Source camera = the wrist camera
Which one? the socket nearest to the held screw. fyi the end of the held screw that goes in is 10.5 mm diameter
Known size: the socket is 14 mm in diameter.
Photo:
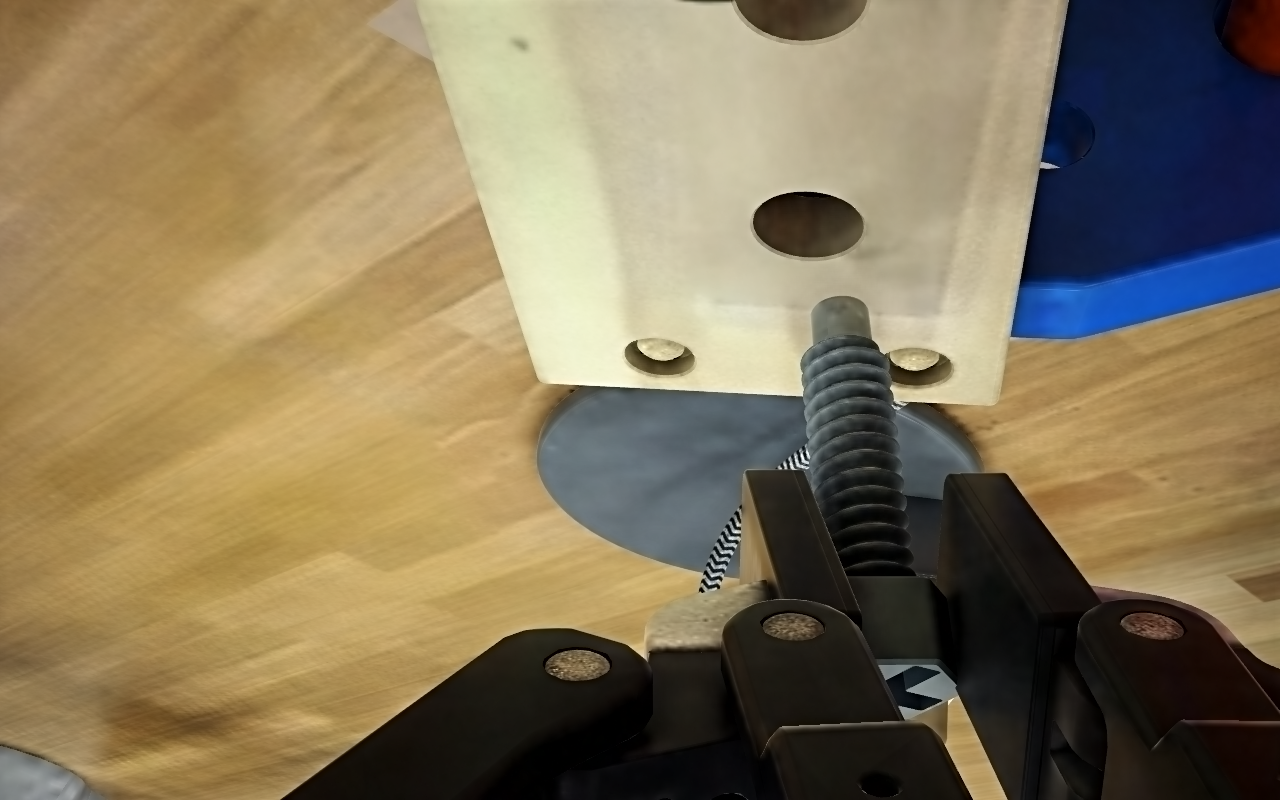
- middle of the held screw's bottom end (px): (838, 310)
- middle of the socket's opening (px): (808, 227)
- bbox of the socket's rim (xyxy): [753, 192, 863, 259]
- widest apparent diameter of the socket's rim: 111 px
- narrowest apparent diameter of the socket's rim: 66 px
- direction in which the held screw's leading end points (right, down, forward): [-0.02, -0.85, 0.53]
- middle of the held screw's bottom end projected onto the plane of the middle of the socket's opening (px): (842, 258)
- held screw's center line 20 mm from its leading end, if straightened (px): (829, 447)
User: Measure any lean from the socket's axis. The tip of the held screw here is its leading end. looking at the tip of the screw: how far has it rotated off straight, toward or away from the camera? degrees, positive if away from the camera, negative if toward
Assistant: +2°
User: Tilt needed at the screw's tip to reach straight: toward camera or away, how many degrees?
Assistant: Toward, 2°
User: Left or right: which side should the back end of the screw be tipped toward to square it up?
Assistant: Left
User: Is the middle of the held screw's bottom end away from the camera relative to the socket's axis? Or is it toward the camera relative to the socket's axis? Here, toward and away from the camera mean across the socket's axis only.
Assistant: away
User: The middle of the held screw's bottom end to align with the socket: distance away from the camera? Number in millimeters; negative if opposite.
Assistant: -6.3
